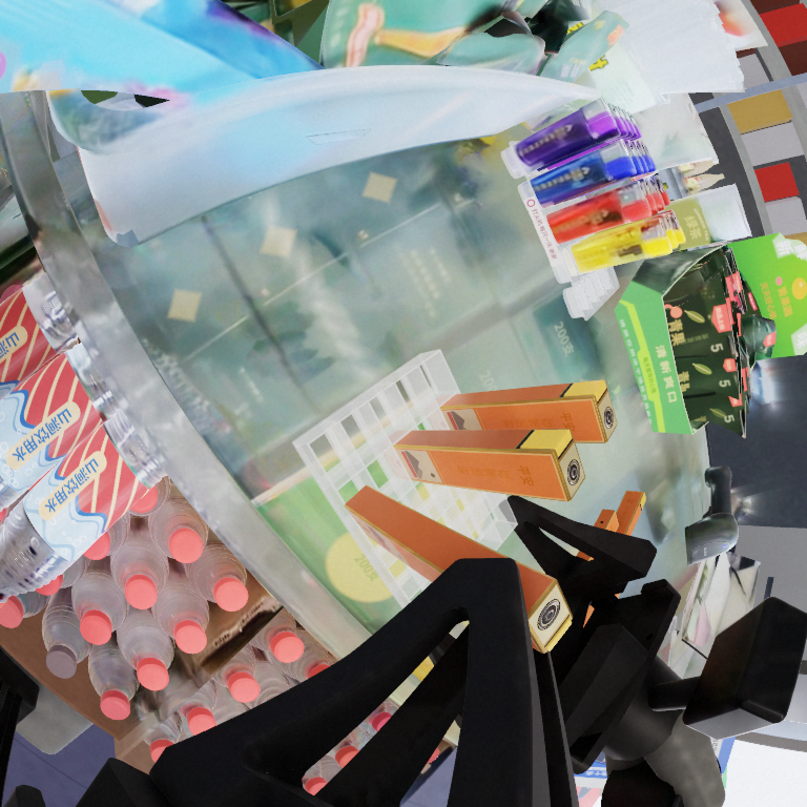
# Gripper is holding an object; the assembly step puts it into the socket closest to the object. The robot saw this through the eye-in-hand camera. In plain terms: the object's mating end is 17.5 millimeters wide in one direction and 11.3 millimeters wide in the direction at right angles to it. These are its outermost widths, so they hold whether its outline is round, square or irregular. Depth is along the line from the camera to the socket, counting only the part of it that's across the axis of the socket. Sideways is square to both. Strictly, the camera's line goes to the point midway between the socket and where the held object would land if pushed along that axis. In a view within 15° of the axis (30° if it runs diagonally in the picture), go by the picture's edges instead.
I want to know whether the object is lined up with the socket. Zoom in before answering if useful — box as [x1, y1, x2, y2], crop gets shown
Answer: [320, 420, 530, 630]
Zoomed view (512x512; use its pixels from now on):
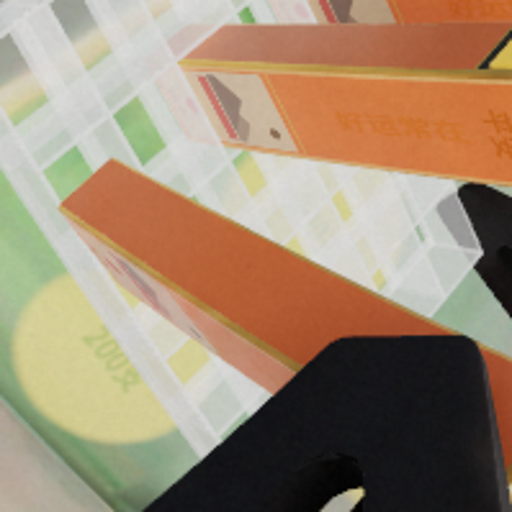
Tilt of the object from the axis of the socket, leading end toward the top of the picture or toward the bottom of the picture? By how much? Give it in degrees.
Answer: up, 8°
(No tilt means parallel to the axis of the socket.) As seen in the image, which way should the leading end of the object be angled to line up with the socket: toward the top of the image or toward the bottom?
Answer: bottom
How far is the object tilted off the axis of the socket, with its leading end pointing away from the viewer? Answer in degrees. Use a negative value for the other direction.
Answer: 1
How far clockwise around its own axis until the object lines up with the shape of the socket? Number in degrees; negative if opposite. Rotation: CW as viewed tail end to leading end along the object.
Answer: 7
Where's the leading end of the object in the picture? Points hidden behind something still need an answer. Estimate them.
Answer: (115,221)
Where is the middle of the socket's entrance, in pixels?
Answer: (106,194)
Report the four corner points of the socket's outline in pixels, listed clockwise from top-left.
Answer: (42,171), (108,118), (165,214), (104,268)
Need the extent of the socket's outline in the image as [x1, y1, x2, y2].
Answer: [42, 118, 165, 268]
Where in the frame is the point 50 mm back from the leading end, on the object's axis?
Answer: (336,358)
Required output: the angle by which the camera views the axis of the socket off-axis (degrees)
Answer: 32°
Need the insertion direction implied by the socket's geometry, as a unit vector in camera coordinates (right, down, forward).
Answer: [-0.59, 0.05, 0.80]
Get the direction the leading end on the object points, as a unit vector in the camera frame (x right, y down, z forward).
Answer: [-0.53, -0.08, 0.84]
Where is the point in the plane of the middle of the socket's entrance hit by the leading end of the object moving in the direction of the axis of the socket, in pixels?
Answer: (104,217)
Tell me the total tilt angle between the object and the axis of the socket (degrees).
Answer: 8°
